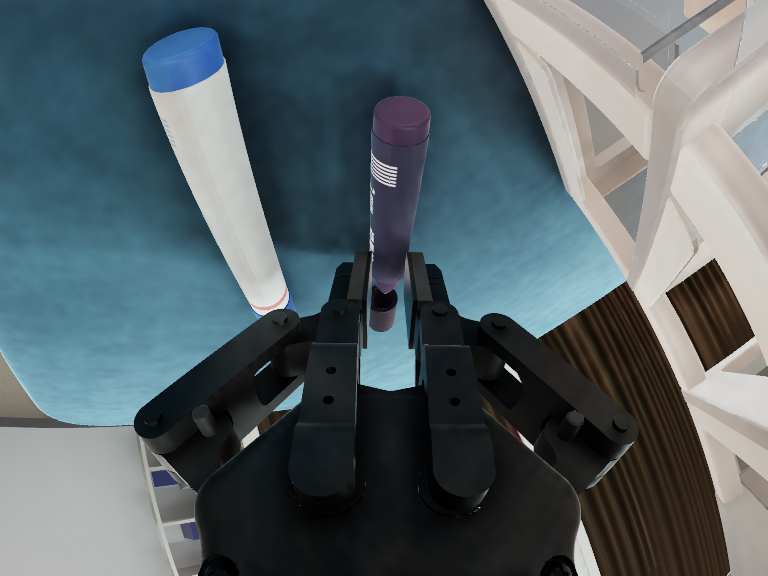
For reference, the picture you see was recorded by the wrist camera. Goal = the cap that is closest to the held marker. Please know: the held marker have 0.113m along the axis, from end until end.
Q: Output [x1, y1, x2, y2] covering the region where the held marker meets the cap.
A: [340, 250, 440, 350]
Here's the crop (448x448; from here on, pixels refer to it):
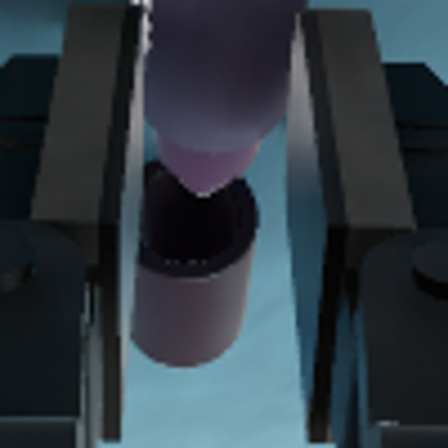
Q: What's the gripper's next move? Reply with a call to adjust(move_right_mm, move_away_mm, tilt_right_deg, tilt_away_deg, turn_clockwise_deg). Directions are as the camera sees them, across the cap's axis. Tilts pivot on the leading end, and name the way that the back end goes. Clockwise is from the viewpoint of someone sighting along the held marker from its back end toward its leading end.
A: adjust(-1.6, 0.4, -1, 1, 0)
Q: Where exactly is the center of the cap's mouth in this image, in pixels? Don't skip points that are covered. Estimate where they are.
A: [187, 214]
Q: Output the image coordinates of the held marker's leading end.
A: [201, 190]
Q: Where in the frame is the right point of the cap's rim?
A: [239, 217]
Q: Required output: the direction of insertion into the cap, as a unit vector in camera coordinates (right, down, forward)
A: [-0.02, 0.46, 0.89]
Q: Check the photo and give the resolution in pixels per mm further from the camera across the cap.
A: 7.4
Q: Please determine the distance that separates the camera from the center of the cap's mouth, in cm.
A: 19.7 cm
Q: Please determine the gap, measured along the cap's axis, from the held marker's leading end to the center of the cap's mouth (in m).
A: 0.0075 m
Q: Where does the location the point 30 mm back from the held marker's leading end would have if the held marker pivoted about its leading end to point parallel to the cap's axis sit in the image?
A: [209, 59]
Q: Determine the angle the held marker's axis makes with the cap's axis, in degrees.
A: 1°
